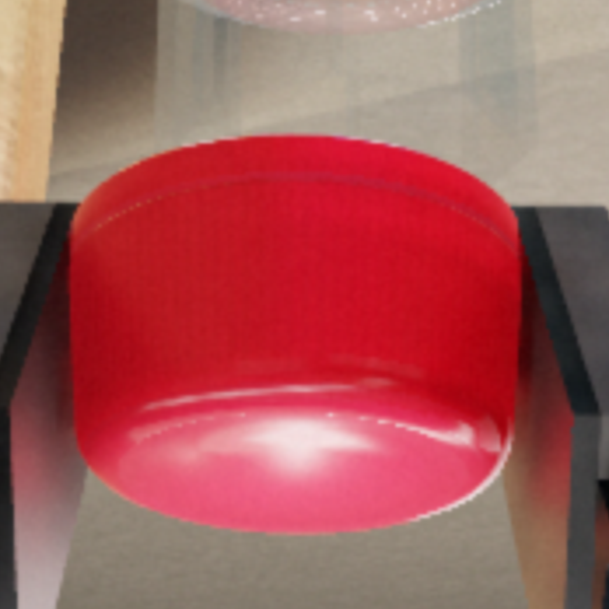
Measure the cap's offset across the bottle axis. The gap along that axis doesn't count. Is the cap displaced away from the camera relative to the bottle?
Yes
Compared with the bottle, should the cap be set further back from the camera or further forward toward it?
Further forward
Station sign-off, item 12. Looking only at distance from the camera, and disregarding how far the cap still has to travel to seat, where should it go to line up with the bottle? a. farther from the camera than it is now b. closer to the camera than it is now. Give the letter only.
b
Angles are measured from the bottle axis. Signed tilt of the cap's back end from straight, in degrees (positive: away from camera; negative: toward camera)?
-5°
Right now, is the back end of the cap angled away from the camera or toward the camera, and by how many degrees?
Toward the camera, 5 degrees
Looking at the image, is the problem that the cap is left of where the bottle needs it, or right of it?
It's left of it.
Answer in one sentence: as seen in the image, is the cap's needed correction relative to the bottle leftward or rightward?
Its needed correction is rightward.
